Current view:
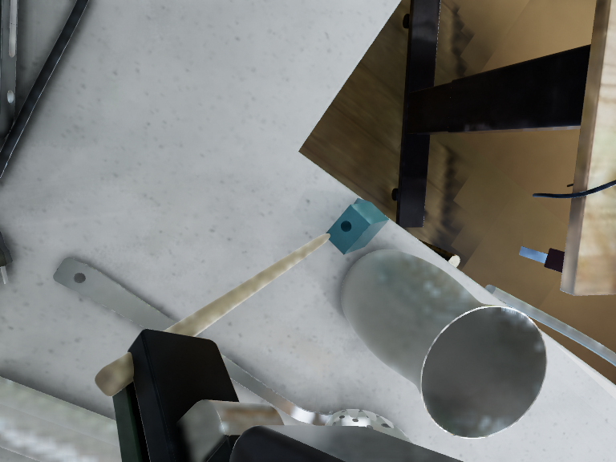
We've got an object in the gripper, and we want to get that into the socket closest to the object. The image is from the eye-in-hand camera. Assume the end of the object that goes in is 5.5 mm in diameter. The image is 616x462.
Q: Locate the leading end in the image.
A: x=328, y=235

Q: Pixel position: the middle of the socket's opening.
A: x=346, y=226

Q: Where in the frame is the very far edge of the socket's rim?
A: x=340, y=227

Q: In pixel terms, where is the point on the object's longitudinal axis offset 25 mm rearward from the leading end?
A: x=318, y=241

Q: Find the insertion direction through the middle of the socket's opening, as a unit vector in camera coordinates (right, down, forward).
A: [0.42, -0.09, 0.90]

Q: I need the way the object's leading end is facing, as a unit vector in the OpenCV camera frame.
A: [0.27, -0.14, 0.95]

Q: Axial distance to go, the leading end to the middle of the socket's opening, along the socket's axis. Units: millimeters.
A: 33.9 mm

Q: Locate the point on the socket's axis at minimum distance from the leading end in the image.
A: x=327, y=230

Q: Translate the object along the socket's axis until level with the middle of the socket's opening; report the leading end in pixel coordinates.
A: x=347, y=230

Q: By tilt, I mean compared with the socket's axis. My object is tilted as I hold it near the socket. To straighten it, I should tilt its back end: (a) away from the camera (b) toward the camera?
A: a

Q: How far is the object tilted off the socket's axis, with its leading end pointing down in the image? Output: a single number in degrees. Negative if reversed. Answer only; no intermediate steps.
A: -5

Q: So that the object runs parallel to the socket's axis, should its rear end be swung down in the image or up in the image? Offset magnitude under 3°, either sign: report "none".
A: Up
